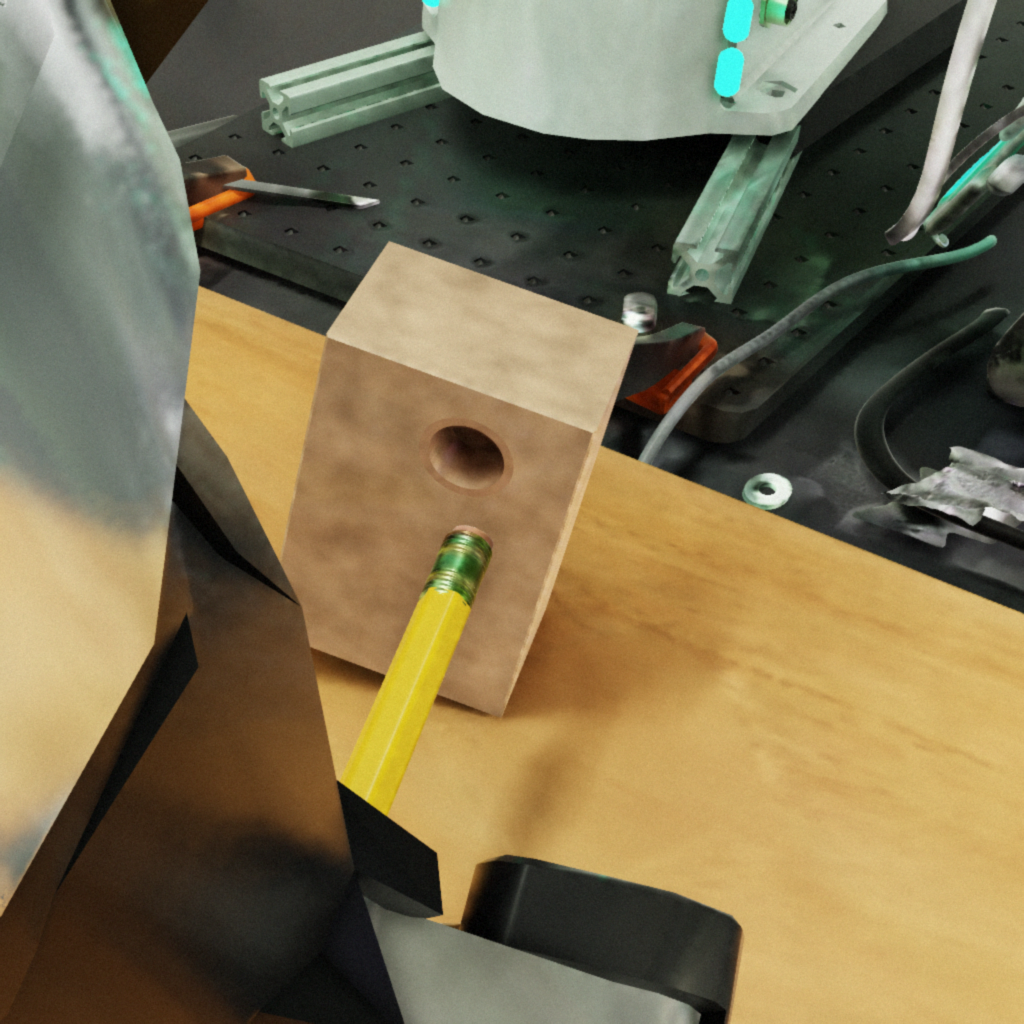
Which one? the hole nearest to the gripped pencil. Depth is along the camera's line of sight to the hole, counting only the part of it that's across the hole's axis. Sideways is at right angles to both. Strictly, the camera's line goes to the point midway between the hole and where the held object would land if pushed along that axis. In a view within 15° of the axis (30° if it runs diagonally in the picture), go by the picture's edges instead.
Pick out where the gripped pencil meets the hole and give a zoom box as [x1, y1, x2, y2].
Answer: [370, 360, 640, 630]
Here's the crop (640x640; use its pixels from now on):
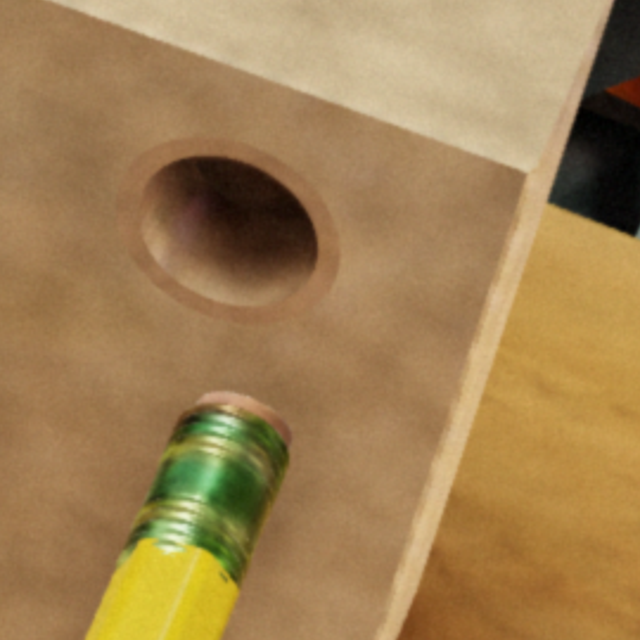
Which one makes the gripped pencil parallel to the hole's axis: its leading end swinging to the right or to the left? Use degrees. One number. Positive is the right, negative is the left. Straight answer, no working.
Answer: 2
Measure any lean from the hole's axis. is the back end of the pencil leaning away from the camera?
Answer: yes
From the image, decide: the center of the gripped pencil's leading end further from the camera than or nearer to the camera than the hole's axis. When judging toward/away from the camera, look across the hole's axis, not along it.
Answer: further
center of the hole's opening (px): (227, 231)
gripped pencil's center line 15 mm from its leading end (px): (190, 550)
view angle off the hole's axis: 38 deg
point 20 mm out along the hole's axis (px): (147, 387)
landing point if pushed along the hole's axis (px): (288, 328)
